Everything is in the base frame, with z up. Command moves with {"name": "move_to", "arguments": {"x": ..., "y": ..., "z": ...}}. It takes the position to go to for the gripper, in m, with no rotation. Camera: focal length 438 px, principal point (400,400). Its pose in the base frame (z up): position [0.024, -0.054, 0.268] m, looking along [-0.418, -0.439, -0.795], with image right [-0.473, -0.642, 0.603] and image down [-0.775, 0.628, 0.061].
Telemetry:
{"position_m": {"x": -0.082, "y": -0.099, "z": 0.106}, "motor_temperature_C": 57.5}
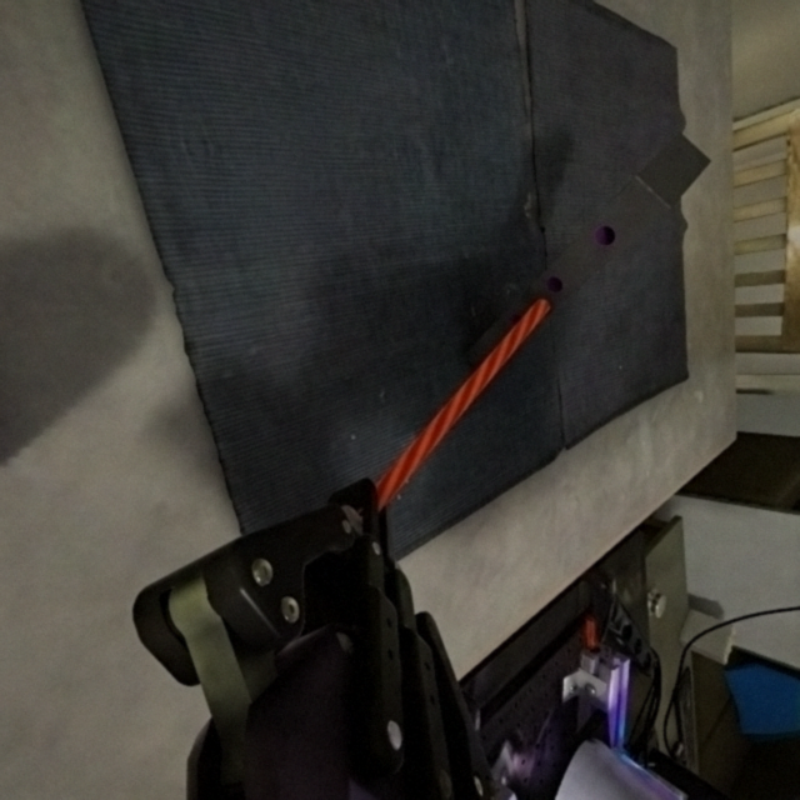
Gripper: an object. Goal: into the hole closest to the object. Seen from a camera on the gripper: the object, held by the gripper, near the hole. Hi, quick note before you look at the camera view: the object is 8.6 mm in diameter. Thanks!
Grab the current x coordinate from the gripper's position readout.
-0.082

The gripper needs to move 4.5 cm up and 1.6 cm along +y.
{"name": "move_to", "arguments": {"x": -0.082, "y": -0.083, "z": 0.151}}
